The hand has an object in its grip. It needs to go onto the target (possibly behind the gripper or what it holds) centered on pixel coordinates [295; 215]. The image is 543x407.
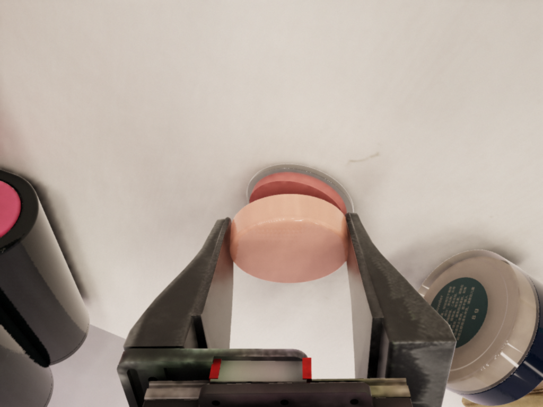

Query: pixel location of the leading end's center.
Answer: [289, 231]
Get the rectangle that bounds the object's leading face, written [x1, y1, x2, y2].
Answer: [231, 193, 348, 261]
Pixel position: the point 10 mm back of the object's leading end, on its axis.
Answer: [289, 248]
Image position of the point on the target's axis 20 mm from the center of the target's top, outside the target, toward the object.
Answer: [285, 248]
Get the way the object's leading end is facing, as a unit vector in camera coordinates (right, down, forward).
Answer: [0.01, -0.78, 0.63]
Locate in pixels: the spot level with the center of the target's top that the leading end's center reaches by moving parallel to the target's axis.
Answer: [294, 215]
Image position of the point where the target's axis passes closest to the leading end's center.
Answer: [290, 230]
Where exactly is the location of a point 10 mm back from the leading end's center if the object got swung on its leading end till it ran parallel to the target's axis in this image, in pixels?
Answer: [283, 247]
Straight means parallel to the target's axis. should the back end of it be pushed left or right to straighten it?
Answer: left
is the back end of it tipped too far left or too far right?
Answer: right
